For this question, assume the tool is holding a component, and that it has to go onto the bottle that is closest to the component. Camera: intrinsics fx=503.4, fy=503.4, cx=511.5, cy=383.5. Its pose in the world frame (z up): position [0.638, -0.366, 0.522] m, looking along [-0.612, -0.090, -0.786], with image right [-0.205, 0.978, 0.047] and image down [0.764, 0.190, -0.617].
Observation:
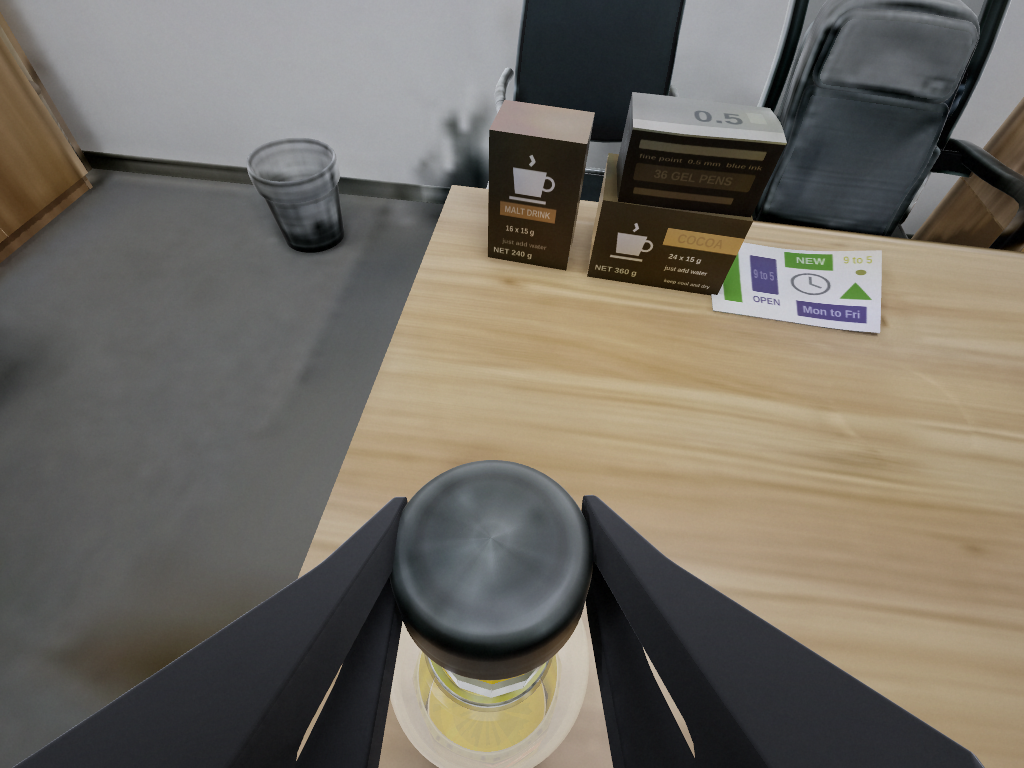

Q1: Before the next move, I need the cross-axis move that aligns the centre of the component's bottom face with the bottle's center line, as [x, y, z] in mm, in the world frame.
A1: [-0.3, 0.8, 0.0]
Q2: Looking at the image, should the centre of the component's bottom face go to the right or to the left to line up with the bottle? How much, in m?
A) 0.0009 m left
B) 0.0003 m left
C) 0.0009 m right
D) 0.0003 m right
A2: C
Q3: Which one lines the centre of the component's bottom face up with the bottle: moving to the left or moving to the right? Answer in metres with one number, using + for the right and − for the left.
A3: +0.0009
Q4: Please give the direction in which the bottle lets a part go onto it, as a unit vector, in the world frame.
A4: [0.00, 0.00, -1.00]
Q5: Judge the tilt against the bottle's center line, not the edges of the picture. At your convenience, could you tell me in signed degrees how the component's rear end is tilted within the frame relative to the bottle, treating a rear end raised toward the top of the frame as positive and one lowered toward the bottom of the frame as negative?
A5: +5.3°
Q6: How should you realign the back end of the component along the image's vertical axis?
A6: Tilt it down
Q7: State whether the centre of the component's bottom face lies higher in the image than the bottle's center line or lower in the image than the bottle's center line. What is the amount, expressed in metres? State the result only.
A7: Lower, 0.0001 m
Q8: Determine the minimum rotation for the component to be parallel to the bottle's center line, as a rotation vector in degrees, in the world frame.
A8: [-3, 5, 0]
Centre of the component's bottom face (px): (492, 575)
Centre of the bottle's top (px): (493, 615)
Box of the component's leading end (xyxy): [398, 493, 585, 681]
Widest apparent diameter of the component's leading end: 190 px
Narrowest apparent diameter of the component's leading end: 185 px
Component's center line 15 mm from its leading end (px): (491, 545)
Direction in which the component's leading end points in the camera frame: [-0.02, 0.69, 0.73]
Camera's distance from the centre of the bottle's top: 15.5 cm
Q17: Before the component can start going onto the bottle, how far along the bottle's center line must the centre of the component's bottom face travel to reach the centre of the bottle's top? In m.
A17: Unclear from nearly end-on: about 0.0260 to 0.0420 m. A side view would help.
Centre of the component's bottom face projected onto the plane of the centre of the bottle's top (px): (490, 616)
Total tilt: 5.6°
